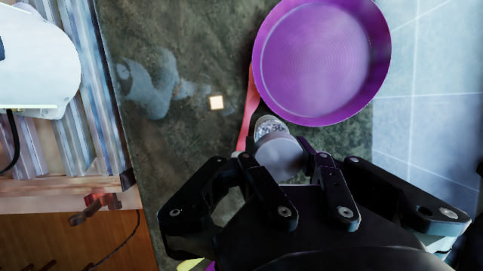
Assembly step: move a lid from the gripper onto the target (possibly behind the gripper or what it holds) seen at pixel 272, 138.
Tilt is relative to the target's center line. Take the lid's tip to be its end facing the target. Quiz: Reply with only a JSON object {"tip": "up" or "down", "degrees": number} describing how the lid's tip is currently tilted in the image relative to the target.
{"tip": "up", "degrees": 13}

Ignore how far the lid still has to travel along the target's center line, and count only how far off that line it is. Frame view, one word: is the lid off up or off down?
down
